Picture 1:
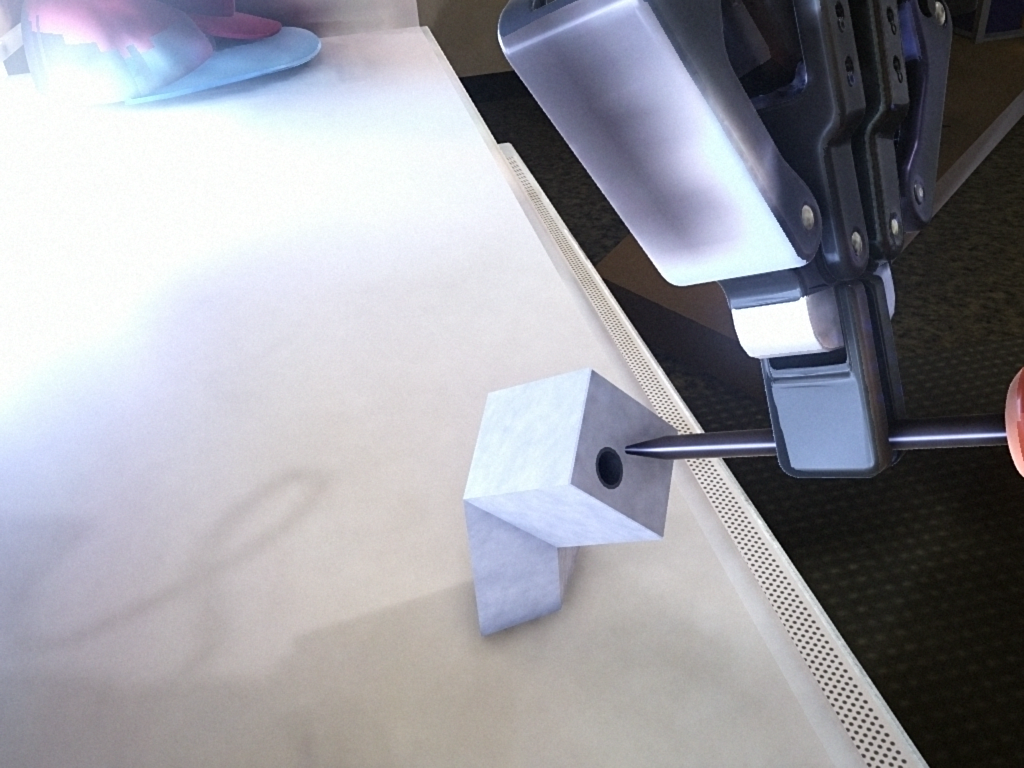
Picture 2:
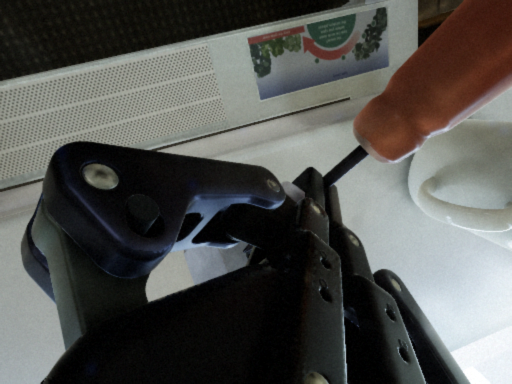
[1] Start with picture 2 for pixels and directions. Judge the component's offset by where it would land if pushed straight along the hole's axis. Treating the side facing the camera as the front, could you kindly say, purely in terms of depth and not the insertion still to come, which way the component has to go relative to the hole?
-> Toward the back

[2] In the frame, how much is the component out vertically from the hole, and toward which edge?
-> 5 mm, toward the top edge

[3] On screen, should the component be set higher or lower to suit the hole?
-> lower

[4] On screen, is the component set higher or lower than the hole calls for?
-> higher

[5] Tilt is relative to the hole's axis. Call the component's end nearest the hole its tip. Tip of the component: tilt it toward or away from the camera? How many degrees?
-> Away, 5°

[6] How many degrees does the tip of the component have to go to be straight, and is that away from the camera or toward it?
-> 5°, away from the camera
